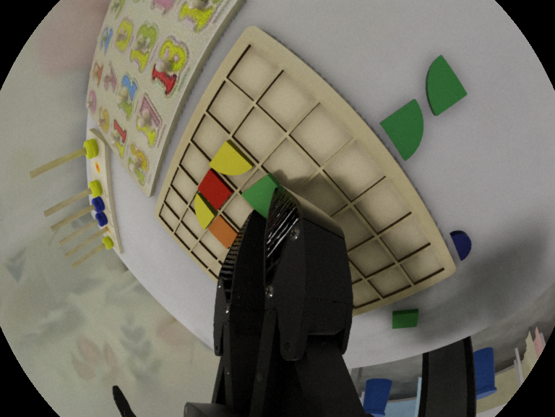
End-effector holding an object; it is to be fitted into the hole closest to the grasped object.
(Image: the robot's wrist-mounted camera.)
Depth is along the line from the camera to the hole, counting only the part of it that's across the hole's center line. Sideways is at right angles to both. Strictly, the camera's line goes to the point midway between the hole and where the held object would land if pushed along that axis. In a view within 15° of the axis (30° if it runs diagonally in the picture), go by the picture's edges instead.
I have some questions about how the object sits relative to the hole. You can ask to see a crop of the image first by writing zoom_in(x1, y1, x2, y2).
zoom_in(210, 130, 320, 240)
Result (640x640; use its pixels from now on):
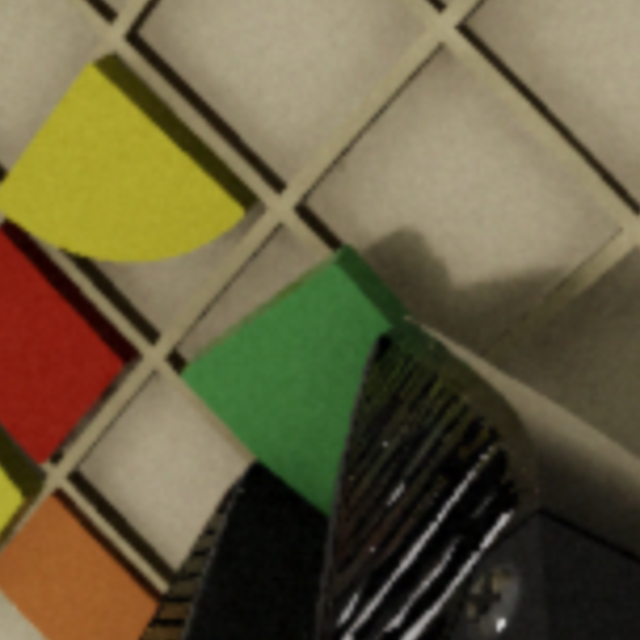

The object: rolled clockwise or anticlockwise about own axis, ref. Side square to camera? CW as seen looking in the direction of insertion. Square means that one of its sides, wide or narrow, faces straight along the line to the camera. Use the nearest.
Clockwise

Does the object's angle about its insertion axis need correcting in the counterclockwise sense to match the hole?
Yes.

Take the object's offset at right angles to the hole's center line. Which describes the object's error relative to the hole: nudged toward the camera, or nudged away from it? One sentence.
It's nudged toward the camera.

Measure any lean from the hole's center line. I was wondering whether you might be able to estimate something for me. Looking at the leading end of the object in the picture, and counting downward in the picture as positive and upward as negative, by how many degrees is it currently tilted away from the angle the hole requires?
-11°

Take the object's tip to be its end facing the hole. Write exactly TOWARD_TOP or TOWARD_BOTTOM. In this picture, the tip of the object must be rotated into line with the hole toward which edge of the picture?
TOWARD_BOTTOM

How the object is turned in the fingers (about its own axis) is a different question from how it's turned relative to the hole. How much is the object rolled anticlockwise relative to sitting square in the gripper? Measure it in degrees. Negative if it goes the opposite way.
-10
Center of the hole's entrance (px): (295, 372)
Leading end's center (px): (341, 383)
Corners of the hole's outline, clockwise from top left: (281, 219), (445, 390), (309, 510), (161, 358)
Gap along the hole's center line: 5.7 mm
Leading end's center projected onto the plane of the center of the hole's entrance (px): (361, 364)
